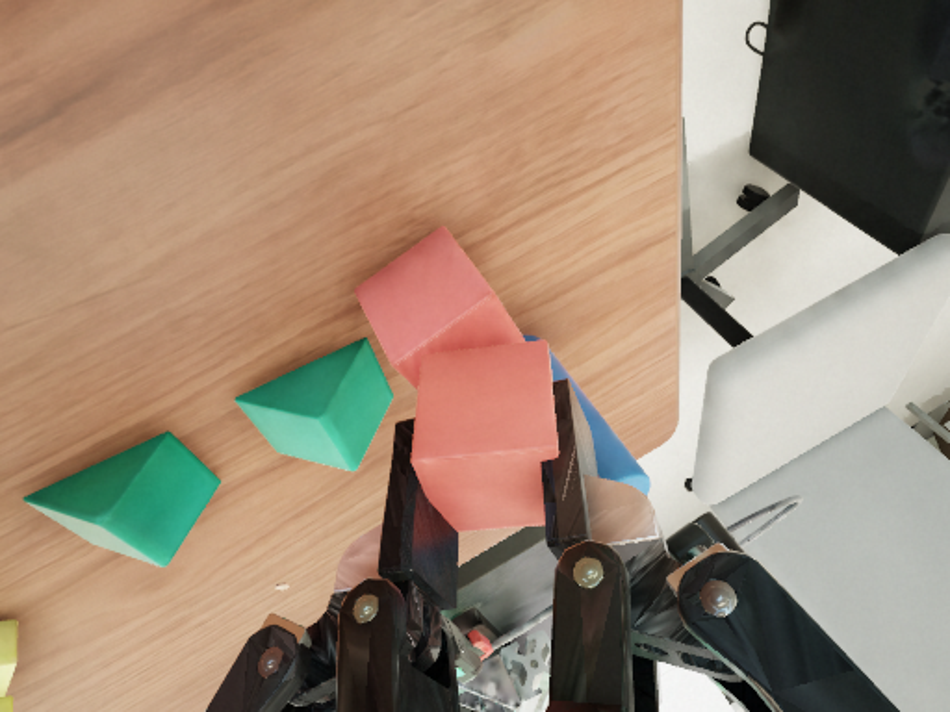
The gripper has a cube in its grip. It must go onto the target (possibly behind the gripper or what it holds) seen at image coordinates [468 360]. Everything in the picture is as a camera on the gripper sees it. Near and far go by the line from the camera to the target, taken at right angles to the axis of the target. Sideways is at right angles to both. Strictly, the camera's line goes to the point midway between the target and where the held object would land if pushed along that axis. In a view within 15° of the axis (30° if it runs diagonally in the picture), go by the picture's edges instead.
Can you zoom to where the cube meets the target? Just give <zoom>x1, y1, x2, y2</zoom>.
<zoom>290, 240, 640, 590</zoom>
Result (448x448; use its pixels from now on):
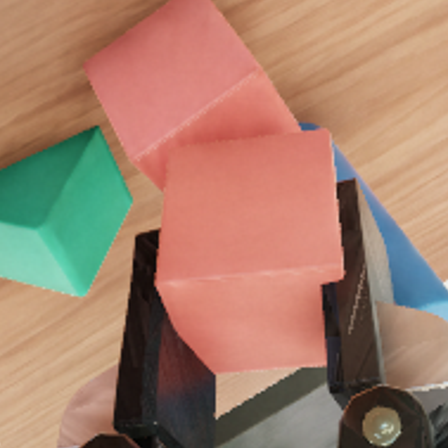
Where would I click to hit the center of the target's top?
(228, 155)
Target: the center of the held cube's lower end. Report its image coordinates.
(260, 190)
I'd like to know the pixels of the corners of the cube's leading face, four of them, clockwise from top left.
(167, 145), (330, 125), (343, 230), (200, 244)
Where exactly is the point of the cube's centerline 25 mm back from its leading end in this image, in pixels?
(263, 305)
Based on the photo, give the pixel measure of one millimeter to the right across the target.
5.2
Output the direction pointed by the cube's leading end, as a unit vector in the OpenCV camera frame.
[0.00, -0.73, 0.69]
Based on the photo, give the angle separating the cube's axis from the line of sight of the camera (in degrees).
49.7 deg
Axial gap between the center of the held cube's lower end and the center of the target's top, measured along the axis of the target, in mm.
10.0 mm
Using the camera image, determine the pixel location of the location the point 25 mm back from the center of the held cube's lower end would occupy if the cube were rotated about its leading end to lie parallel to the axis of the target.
(327, 293)
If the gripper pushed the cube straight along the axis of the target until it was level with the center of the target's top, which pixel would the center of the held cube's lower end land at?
(237, 154)
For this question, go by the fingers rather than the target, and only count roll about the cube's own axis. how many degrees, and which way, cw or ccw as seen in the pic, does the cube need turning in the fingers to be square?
12.3° ccw
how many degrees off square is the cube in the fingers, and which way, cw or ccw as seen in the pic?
12.3° cw
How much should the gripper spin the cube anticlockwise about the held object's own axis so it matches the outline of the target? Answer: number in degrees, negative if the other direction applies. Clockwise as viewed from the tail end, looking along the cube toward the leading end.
15.9
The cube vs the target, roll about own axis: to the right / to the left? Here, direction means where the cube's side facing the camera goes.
Right
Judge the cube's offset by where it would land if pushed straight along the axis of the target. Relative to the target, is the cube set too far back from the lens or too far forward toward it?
Too far back from the lens, 1.3 mm.
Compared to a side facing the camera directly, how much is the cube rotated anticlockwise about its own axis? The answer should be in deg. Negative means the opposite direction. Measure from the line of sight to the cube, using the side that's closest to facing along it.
7.4
